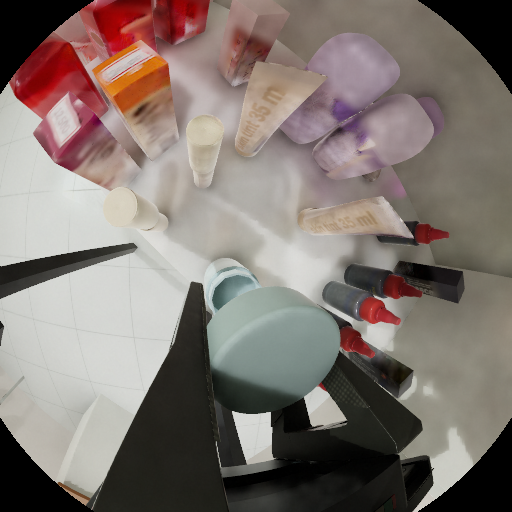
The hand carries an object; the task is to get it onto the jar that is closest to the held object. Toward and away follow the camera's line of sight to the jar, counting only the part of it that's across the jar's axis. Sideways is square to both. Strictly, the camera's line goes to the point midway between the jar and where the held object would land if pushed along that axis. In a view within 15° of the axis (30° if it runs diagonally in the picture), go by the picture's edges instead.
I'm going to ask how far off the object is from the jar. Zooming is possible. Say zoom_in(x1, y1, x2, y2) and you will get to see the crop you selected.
zoom_in(120, 240, 360, 480)
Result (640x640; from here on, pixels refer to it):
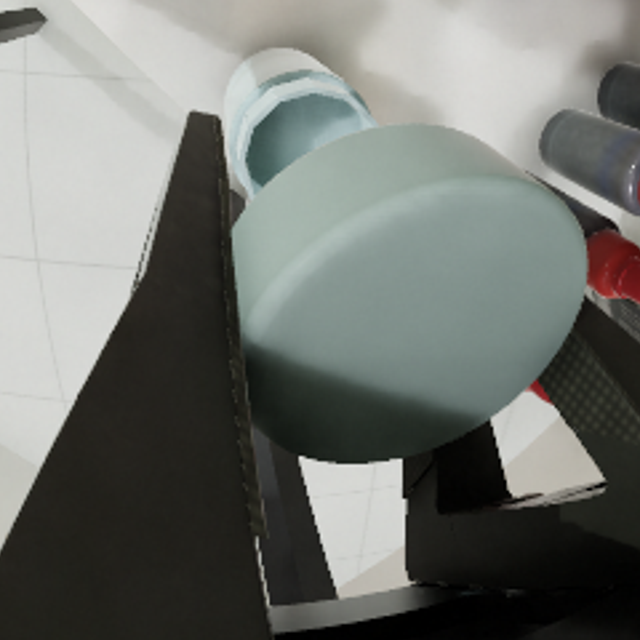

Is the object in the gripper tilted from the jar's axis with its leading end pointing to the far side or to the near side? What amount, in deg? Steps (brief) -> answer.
If it were straight, the object would be seen about 34° from end-on
It's seen about 43° from end-on
Its rear end leans 43 - 34 = 9° to the far side, so its leading end points to the near side
Answer: 9° to the near side

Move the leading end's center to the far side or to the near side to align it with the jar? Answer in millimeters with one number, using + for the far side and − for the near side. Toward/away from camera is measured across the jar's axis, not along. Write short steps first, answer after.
Leading end at (380, 270), jar at (313, 160)
Gap along the axis ≈ 67.1 mm
Pushed straight on, it lands at (298, 134)
Its miss has a component of 29.3 px to the near side
Scale that way ≈ 3.92 px/mm
Offset = 29.3 / 3.92 = 7.5 mm
Answer: 7.5

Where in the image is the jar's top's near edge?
(276, 97)

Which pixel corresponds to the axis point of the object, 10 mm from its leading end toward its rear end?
(412, 319)

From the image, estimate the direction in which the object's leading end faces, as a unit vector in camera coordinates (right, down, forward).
[-0.34, -0.24, 0.91]

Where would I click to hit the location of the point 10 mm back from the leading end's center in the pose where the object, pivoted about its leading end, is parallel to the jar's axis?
(406, 311)
